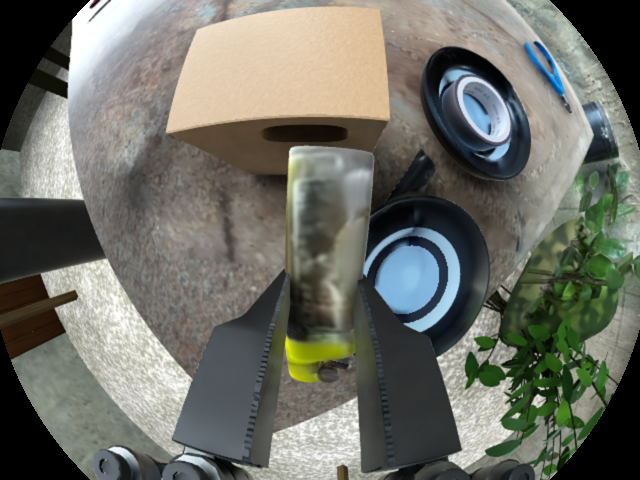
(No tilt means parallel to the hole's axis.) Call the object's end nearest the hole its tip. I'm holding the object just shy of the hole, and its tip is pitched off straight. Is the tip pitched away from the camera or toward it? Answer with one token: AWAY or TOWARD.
TOWARD

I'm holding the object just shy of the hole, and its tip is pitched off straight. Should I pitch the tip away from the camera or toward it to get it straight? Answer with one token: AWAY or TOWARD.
AWAY

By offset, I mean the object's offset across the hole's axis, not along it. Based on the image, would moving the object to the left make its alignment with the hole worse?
No

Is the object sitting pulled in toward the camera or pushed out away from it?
Pulled in toward the camera, 2.6 mm.

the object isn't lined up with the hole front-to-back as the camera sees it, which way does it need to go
back, away from the camera
